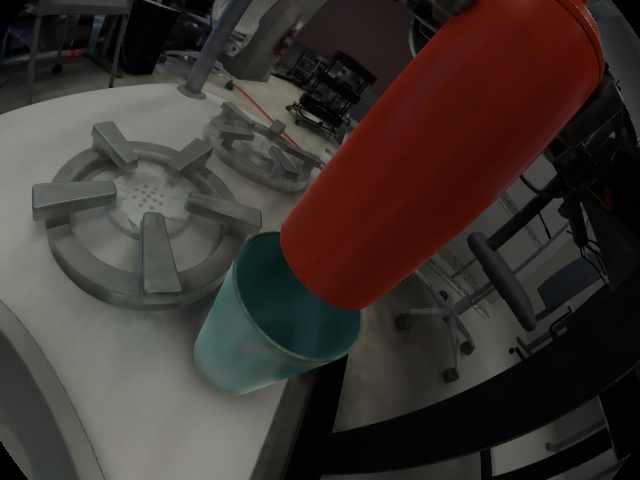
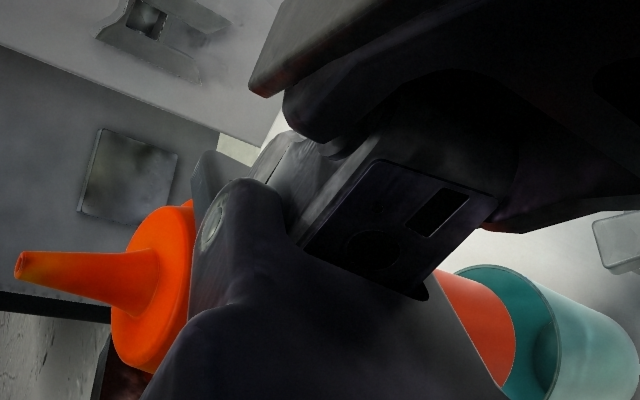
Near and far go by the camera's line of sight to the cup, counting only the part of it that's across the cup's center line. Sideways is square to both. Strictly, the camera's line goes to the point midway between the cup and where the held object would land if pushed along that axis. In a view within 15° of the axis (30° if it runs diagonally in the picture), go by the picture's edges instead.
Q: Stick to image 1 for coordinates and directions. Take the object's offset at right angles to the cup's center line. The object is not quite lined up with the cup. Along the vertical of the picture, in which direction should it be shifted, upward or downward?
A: Downward
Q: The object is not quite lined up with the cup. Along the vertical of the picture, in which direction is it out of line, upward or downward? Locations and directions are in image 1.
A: Upward
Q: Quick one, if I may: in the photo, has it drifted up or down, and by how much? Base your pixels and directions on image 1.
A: Up, 1.2 mm
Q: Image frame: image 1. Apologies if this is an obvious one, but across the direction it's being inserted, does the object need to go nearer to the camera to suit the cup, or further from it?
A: nearer
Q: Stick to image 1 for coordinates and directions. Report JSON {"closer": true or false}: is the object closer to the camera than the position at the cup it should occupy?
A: {"closer": false}
